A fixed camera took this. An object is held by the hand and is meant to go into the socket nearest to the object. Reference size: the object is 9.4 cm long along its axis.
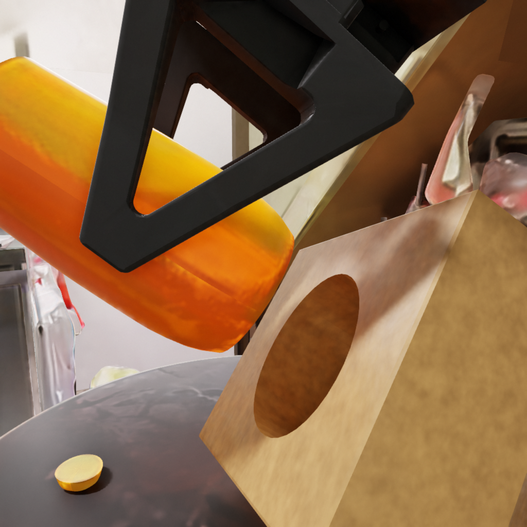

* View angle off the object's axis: 76.1°
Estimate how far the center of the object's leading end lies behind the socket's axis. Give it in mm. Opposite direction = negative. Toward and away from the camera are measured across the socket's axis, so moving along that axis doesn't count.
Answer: 2.8
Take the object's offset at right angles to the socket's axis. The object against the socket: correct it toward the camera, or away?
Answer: toward the camera
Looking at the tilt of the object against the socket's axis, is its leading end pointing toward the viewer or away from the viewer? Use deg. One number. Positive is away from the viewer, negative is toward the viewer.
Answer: 0.5
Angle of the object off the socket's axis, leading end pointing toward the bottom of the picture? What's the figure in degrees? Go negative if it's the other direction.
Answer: 0.7
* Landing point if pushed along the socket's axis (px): [313, 326]
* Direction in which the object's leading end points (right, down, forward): [0.81, 0.54, 0.23]
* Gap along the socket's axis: 24.8 mm
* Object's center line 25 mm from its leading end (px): [191, 249]
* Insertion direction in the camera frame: [0.82, 0.53, 0.22]
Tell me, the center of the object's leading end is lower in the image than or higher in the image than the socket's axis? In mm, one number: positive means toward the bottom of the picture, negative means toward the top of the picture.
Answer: -8.3
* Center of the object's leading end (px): [254, 290]
